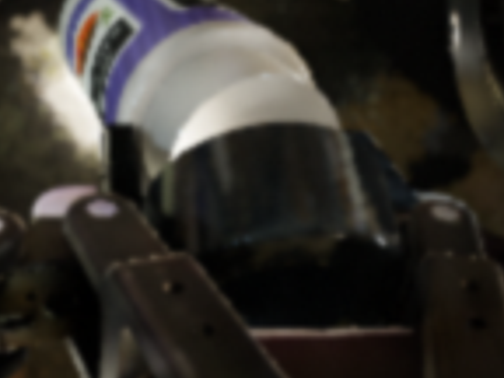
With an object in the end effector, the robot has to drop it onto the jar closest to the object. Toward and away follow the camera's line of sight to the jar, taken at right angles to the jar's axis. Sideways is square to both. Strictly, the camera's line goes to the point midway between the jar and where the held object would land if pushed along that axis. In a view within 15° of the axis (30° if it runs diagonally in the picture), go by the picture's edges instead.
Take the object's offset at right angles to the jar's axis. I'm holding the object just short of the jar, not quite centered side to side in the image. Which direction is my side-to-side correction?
Rightward.
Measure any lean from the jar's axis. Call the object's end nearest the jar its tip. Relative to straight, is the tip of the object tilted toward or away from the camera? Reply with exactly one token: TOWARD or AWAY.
TOWARD
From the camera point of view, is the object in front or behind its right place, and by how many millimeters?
In front, 3.5 mm
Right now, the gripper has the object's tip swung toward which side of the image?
Right
